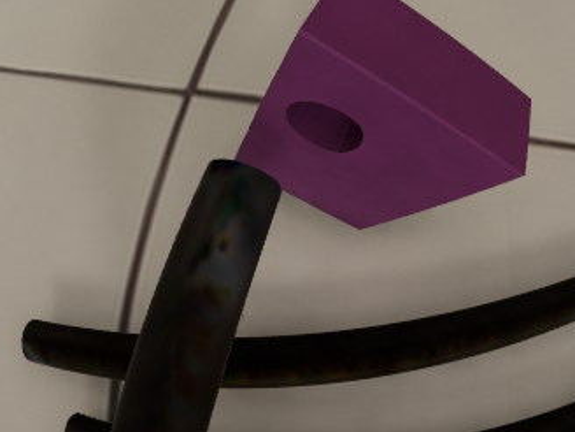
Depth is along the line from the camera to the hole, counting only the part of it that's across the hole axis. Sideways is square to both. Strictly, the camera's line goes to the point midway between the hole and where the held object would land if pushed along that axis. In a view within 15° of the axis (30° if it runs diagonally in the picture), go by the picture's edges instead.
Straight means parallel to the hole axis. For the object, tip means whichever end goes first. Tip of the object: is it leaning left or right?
Left.
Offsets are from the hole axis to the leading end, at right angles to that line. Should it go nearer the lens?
Yes
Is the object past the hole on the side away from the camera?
Yes
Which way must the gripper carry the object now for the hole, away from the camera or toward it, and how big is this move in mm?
Toward the camera, 7 mm.
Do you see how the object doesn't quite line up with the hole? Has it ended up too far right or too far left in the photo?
It's ended up too far left.
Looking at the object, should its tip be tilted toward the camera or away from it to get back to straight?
toward
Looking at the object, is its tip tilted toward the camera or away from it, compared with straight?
away
